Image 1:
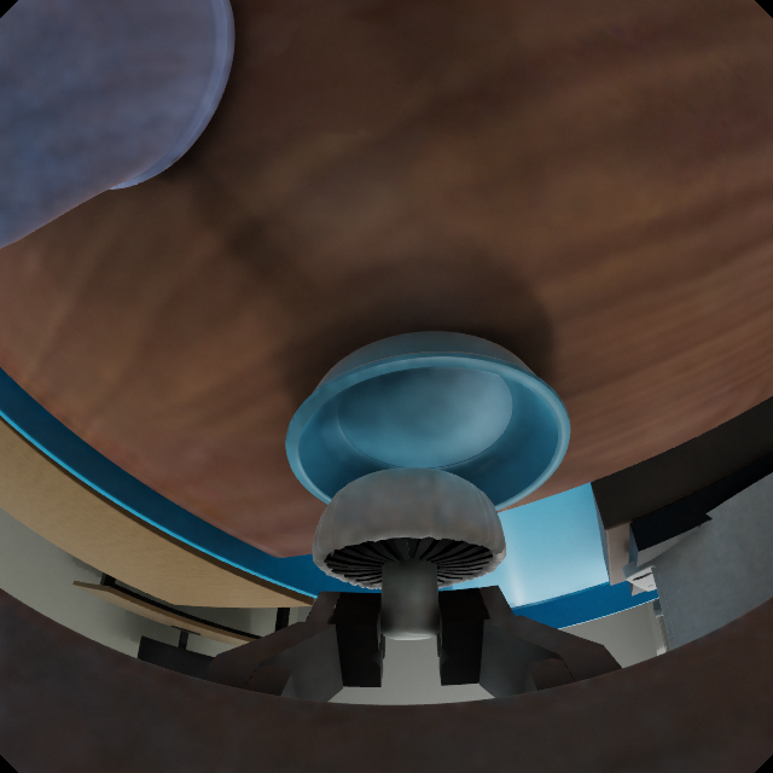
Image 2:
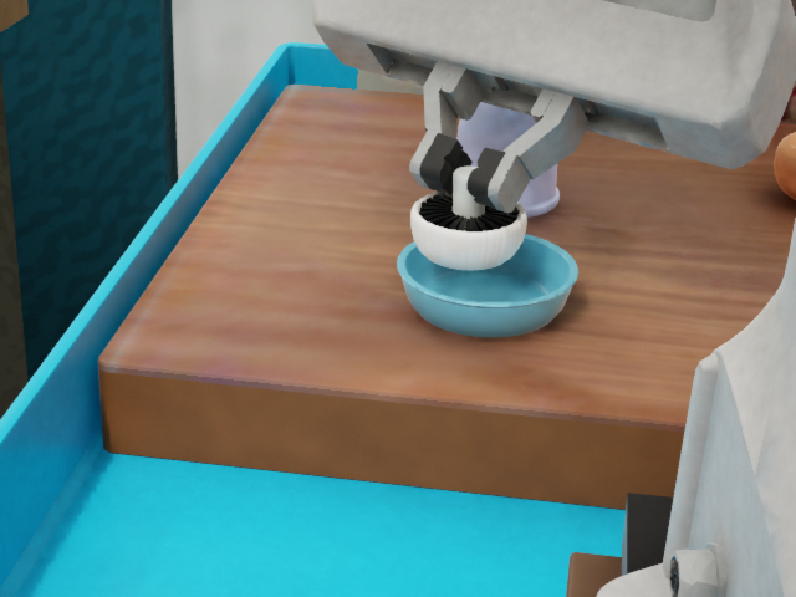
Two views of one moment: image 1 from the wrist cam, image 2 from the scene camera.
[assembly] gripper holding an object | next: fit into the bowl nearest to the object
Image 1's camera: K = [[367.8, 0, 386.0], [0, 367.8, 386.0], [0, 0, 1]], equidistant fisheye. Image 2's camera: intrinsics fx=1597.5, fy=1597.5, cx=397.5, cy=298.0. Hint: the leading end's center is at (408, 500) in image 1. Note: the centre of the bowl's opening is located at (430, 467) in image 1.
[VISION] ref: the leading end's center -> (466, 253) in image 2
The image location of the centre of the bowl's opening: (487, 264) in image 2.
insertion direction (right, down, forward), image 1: [0.02, -0.70, 0.72]
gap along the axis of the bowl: 5 mm
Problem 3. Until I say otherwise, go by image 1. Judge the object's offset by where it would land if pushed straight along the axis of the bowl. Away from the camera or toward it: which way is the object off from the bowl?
away
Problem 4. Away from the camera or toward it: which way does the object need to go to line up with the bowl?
toward
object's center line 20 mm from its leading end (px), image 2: (468, 207)
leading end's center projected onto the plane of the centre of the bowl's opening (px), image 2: (466, 266)
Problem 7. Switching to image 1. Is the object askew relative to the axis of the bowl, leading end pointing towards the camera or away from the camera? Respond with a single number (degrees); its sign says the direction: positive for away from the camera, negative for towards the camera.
-0.3
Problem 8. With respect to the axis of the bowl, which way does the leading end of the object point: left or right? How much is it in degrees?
0.0 degrees
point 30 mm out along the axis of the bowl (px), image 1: (436, 583)
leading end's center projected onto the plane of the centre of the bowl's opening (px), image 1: (408, 482)
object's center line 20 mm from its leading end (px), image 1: (409, 573)
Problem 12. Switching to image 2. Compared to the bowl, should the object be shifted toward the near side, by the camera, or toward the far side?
Toward the far side, 3 mm.
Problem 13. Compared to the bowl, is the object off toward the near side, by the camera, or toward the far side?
Toward the near side, 3 mm.
